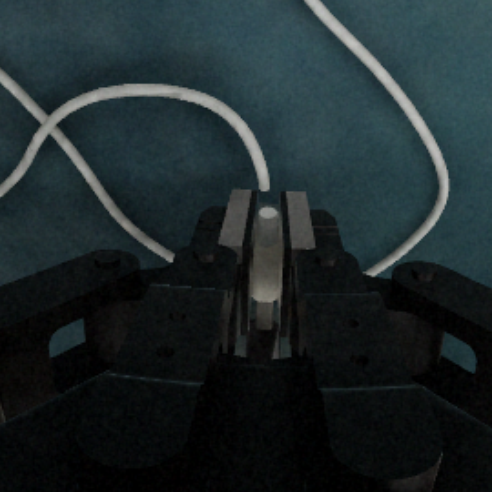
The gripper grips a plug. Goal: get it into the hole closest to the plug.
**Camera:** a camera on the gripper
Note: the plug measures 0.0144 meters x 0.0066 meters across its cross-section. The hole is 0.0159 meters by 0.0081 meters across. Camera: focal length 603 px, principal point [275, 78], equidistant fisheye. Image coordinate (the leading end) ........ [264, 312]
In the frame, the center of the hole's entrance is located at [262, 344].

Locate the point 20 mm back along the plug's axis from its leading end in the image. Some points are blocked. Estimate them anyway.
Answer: [266, 262]
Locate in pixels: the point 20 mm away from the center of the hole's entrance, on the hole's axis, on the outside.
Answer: [270, 296]
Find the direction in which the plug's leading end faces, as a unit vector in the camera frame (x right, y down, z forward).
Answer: [-0.03, 0.88, 0.48]
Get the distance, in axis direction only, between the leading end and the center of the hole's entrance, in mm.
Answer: 2.4 mm
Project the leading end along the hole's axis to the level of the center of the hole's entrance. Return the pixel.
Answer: [263, 317]
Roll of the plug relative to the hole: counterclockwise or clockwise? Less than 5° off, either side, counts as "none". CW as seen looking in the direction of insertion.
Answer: none
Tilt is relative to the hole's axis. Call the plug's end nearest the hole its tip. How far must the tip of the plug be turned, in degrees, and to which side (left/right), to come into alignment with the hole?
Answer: 4 degrees, left
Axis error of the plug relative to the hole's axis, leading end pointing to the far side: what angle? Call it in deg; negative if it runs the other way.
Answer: 1
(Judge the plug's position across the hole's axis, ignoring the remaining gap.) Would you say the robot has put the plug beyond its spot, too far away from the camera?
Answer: Yes
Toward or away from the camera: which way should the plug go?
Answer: Toward the camera
